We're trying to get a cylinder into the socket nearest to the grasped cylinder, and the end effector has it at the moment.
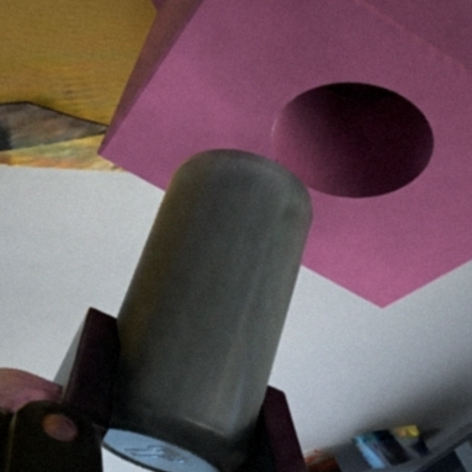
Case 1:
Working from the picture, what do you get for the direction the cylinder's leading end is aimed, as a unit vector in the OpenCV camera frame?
[0.32, -0.85, 0.42]
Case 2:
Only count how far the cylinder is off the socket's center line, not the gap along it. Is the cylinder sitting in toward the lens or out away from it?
in
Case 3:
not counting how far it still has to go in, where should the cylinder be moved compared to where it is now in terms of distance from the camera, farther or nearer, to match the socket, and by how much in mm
farther, 2.3 mm
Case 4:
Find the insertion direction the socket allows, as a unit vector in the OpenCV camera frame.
[0.27, -0.81, 0.51]
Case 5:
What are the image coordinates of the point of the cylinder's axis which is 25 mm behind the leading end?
(206, 303)
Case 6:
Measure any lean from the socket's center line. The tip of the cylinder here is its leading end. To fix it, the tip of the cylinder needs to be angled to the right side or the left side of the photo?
It needs to be angled to the left side.
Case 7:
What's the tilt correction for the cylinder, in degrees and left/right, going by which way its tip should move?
3° left
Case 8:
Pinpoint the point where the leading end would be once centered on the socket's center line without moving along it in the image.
(335, 220)
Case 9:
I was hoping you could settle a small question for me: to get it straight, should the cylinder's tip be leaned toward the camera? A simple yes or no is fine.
No
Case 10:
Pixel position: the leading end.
(243, 194)
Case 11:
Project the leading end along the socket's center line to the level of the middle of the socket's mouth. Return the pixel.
(263, 120)
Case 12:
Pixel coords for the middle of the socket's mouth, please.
(349, 144)
